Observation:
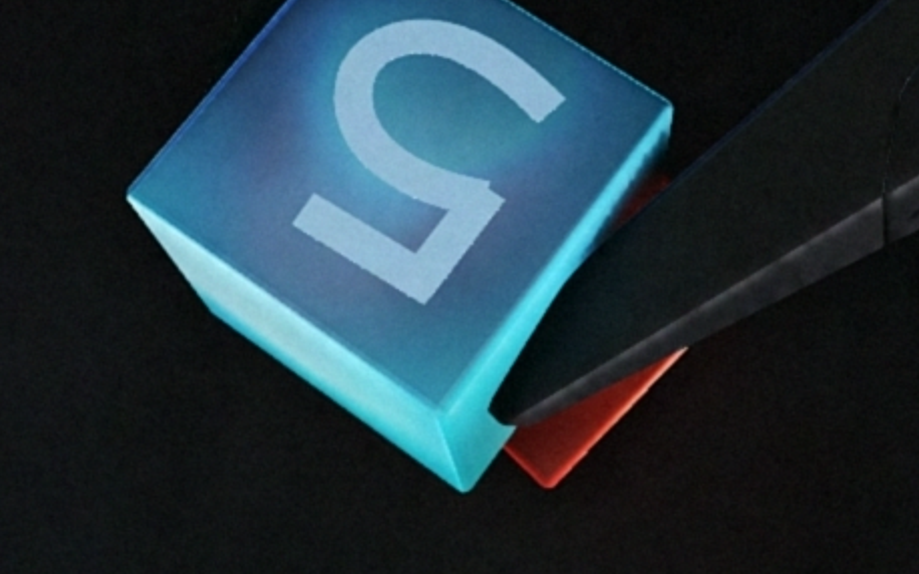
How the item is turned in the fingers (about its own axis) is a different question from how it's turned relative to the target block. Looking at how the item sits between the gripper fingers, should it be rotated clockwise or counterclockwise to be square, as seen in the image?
Clockwise
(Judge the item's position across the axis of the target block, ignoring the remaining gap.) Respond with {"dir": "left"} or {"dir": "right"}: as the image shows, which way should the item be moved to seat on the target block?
{"dir": "right"}
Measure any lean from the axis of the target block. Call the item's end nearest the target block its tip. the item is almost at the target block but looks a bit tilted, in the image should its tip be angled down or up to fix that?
its tip should be angled up.
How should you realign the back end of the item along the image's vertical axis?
Tilt it down
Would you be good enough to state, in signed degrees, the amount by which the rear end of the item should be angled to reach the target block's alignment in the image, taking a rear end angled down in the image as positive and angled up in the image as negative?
+11°
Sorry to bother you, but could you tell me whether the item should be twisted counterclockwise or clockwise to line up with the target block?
Clockwise
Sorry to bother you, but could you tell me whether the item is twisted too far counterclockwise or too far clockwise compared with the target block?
Counterclockwise
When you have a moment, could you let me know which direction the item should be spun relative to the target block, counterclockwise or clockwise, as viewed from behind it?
Clockwise
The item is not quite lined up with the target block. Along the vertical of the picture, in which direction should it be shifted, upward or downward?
Upward
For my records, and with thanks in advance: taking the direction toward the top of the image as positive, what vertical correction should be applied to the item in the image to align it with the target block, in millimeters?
+1 mm
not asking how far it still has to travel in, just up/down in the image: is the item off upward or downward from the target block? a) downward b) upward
a
